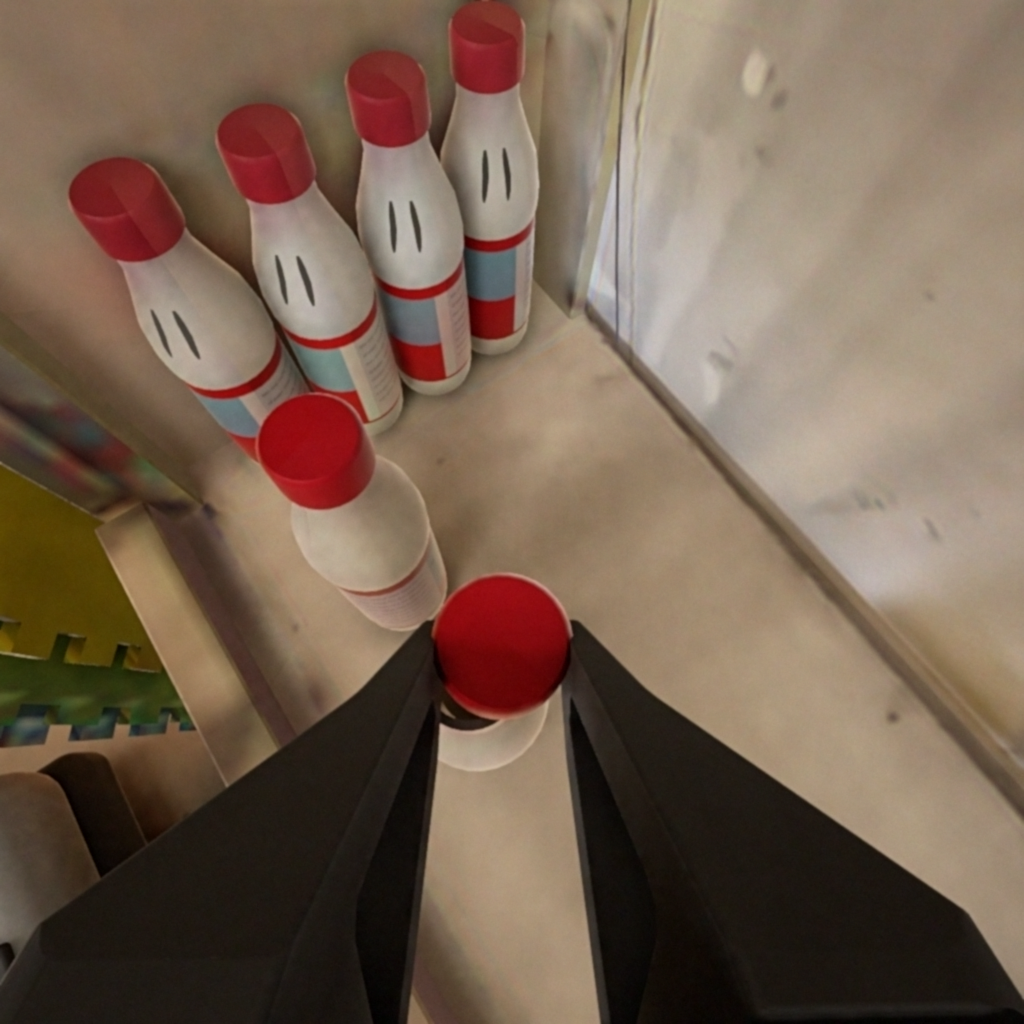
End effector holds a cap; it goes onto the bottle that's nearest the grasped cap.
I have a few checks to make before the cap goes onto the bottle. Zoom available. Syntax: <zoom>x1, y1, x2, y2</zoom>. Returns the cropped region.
<zoom>370, 500, 670, 800</zoom>
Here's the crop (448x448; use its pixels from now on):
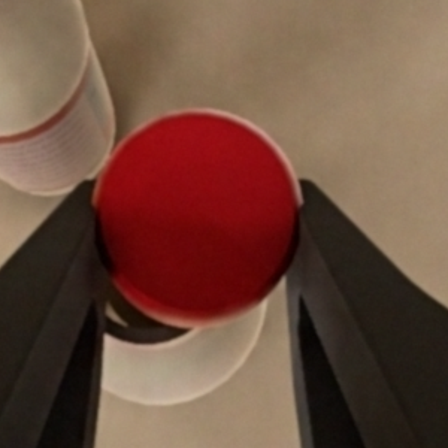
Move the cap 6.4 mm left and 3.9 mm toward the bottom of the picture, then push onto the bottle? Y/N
Yes. It's already straight, so go ahead.
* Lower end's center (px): (196, 225)
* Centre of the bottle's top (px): (148, 260)
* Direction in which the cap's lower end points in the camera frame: [-0.02, 0.35, 0.94]
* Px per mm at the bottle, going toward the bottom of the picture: 7.7
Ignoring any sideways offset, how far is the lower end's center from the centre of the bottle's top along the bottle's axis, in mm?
Unclear when looking along the axis: about 0 to 13 mm. A look from the side would settle it.
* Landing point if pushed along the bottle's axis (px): (196, 230)
